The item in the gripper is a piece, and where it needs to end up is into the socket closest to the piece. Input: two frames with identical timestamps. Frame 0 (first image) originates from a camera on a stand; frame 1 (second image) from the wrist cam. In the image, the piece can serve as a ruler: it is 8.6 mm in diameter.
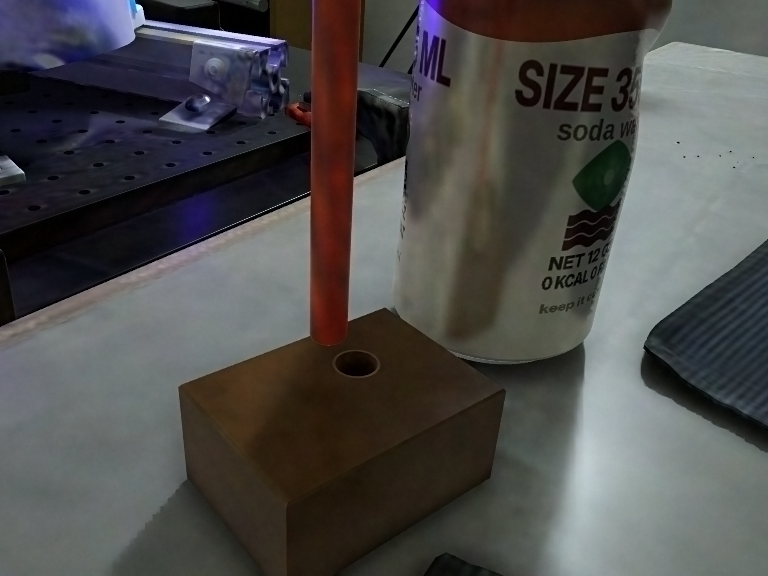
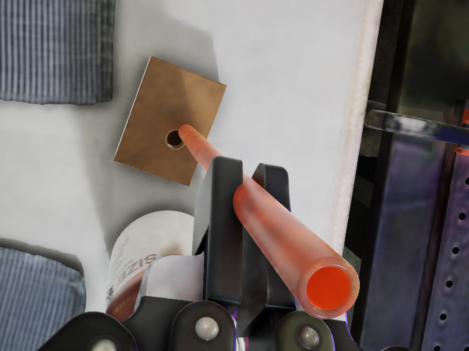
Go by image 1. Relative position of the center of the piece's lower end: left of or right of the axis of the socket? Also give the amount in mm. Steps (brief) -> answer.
Leading end at (328, 335), socket at (356, 363)
Gap along the axis ≈ 8.8 mm
Pushed straight in, it lands at (327, 366)
Its miss has a component of 28.9 px left
Scale that way ≈ 4.25 px/mm
Offset = 28.9 / 4.25 = 6.8 mm
Final answer: 6.8 mm left
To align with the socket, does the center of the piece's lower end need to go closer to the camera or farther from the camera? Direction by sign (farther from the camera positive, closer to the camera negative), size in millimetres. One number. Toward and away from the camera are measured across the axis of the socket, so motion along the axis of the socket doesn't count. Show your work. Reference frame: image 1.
Leading end at (328, 335), socket at (356, 363)
Gap along the axis ≈ 8.8 mm
Pushed straight in, it lands at (327, 366)
Its miss has a component of 4.1 px closer to the camera
Scale that way ≈ 2.51 px/mm
Offset = 4.1 / 2.51 = 1.6 mm
Final answer: 1.6
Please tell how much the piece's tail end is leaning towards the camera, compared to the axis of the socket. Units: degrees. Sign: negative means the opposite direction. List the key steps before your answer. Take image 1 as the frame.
Leading end at (328, 335)
50 mm back along its center line: (333, 122)
If it were straight, that would be at (334, 120)
The difference has a component of 2.1 px closer to the camera
At about 1.56 px/mm, that's 2.1 / 1.56 = 1.3 mm
Its tail end leans asin(1.3 / 50) = 1° that way, so its leading end points farther from the camera
Final answer: 1
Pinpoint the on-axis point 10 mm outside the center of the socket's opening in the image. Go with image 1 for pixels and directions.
(358, 328)
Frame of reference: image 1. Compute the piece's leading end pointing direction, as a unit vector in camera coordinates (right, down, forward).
[-0.06, 0.85, 0.52]
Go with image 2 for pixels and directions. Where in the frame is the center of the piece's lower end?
(186, 132)
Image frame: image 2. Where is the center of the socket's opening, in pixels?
(175, 139)
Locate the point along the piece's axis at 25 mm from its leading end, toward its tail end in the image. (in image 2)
(190, 137)
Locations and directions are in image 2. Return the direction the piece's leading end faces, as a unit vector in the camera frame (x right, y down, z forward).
[-0.17, -0.17, 0.97]
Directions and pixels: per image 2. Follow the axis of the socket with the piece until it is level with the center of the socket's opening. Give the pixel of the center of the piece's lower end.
(185, 130)
